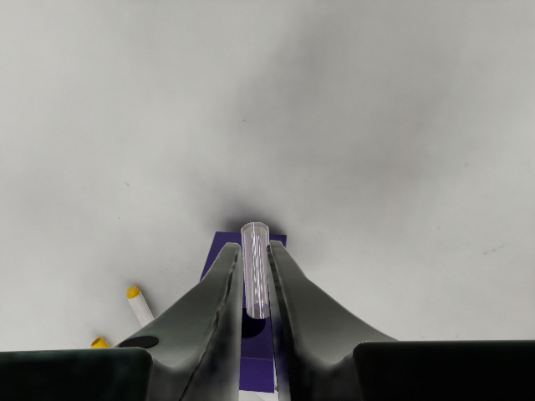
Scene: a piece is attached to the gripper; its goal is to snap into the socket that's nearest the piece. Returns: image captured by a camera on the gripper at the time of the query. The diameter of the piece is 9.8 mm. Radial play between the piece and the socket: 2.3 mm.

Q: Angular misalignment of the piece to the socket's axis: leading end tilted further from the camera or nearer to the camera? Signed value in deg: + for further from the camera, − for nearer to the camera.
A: -8
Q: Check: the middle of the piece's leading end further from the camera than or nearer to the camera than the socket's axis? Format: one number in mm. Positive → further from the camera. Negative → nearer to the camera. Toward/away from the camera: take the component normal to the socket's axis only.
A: 1
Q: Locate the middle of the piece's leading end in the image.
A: (259, 310)
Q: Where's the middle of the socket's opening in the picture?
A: (246, 322)
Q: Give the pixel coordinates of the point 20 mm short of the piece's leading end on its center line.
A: (257, 265)
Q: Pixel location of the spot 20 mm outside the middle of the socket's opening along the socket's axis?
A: (243, 284)
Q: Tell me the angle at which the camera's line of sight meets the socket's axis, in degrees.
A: 41
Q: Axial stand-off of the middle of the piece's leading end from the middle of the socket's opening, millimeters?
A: 5 mm
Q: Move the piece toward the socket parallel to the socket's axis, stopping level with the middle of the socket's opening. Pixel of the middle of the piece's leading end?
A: (260, 320)
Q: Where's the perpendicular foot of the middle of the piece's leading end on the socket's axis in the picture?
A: (245, 312)
